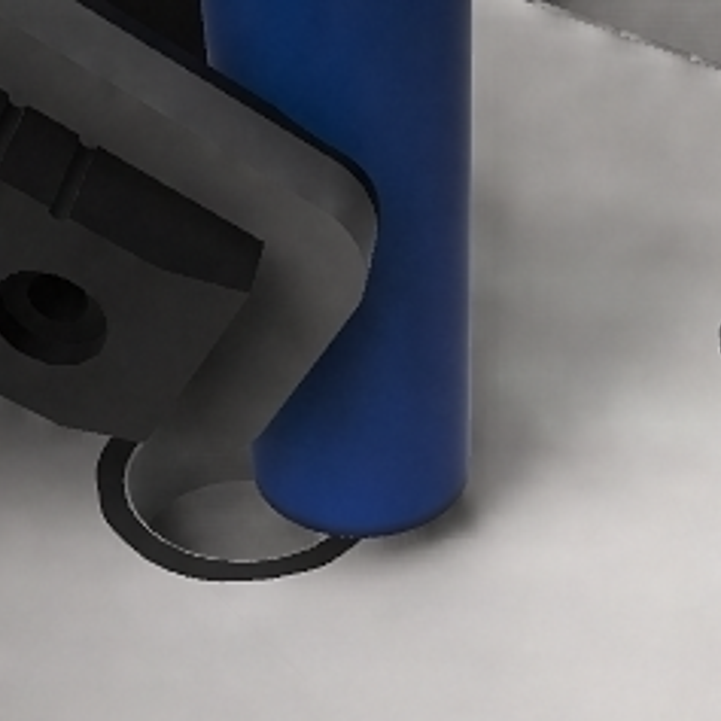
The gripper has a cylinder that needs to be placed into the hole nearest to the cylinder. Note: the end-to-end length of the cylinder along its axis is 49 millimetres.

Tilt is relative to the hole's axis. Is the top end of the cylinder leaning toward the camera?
No

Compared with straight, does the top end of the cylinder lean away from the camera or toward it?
away

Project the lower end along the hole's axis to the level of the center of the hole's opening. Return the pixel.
(362, 495)

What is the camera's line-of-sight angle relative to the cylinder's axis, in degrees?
49

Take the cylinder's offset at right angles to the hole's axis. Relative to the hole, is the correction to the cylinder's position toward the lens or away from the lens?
Away from the lens

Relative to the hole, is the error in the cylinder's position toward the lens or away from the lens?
Toward the lens

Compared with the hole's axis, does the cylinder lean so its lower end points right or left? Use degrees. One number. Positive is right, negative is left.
3

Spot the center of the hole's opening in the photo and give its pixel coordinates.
(243, 478)

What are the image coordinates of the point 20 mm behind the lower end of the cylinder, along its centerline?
(350, 243)

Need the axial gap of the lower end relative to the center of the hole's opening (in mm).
2.6
